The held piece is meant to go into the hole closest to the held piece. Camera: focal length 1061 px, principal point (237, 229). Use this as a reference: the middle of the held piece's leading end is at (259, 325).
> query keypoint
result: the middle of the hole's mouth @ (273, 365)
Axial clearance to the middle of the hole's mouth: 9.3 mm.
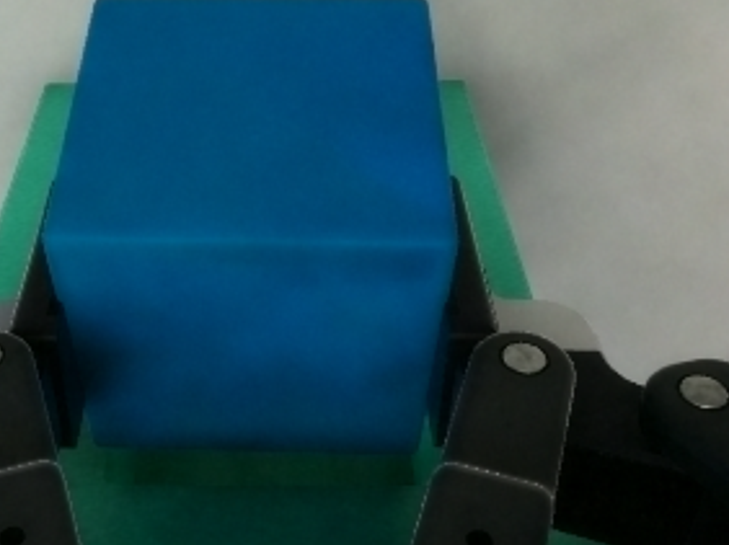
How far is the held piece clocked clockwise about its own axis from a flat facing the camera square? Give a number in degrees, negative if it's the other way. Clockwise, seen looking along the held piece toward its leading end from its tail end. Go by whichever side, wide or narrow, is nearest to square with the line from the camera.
3
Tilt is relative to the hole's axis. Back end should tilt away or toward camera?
away
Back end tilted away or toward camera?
toward
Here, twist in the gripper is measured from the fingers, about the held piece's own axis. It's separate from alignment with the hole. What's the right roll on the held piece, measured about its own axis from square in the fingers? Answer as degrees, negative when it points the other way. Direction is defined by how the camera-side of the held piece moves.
-1
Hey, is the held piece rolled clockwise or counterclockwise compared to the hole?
clockwise
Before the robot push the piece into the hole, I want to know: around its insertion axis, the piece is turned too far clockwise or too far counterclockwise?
Too far clockwise
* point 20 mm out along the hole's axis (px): (273, 275)
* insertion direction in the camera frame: [0.02, 0.81, 0.59]
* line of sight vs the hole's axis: 47°
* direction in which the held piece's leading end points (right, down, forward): [0.03, 0.67, 0.74]
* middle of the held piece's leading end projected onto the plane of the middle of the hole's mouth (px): (259, 365)
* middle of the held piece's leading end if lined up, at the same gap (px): (273, 325)
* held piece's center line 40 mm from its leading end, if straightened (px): (257, 117)
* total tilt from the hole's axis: 12°
